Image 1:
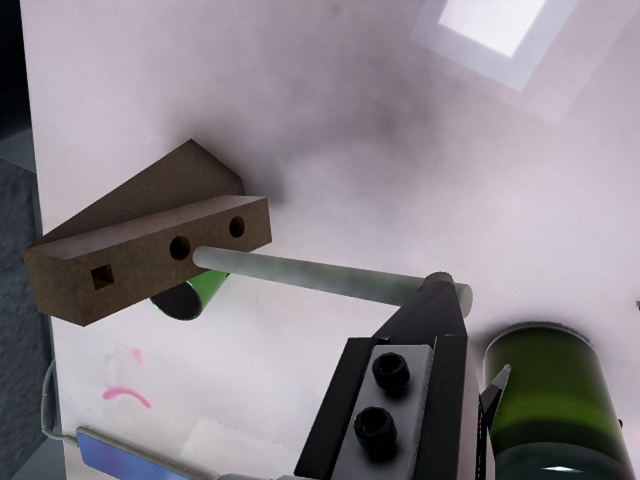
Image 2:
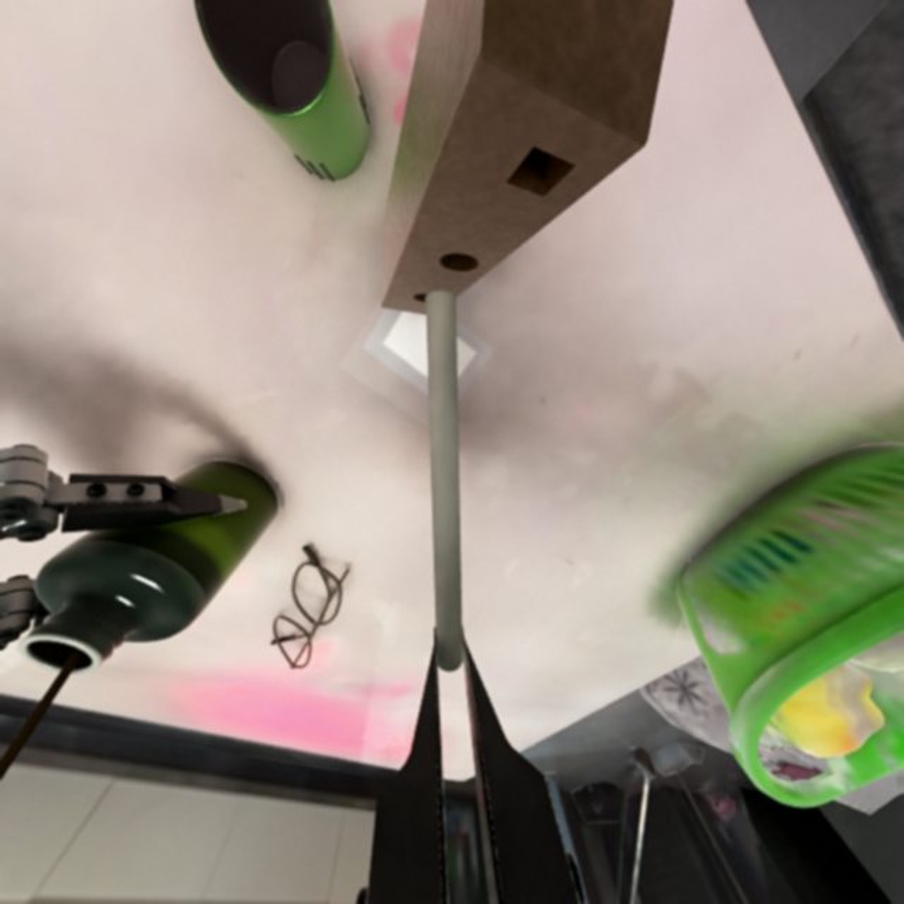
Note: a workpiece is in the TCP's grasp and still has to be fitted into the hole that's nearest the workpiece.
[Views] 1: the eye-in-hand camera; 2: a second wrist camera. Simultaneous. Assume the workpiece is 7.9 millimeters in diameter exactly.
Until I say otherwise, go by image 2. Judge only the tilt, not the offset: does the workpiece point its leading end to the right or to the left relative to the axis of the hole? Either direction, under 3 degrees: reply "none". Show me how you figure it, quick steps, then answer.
Leading end at (440, 296)
50 mm back along its center line: (445, 485)
If it were straight, that would be at (429, 479)
The difference has a component of 15.7 px to the right
At about 3.46 px/mm, that's 15.7 / 3.46 = 4.5 mm
Its rear end leans asin(4.5 / 50) = 5° that way, so its leading end points to the left
Answer: left

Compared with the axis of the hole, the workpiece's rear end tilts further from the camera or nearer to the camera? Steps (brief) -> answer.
If it were straight, the workpiece would be seen about 73° from end-on
It's seen about 67° from end-on
Its rear end leans 73 - 67 = 6° nearer to the camera, so its leading end points further from the camera
Answer: nearer

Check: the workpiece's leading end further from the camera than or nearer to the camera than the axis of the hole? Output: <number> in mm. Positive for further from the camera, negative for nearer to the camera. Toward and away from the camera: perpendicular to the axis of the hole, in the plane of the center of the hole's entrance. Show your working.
Image 2: leading end at (440, 296), hole at (459, 262)
Image 1: leading end at (200, 256), hole at (180, 248)
Let g be the gap along the axis, d the offset away from image 2's camera, and s the offset to the right in image 2
s ≈ -4.1 mm
In image 2 it looks 7.5 mm out along the axis: 0.93 g + 0.37 d + 0.01 s = 7.5
In image 1 it looks 1.9 mm across the axis (down is positive): -0.66 d - 0.75 s = 1.9
Solving: g = 7.4 mm, d = 1.8 mm
Answer: 1.8
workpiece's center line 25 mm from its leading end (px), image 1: (243, 263)
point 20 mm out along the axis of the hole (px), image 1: (217, 253)
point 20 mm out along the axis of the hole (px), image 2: (453, 348)
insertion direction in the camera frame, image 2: [0.07, -0.97, -0.22]
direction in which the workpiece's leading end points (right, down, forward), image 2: [-0.02, -0.99, -0.11]
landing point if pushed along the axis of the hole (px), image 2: (442, 264)
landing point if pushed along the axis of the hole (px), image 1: (187, 254)
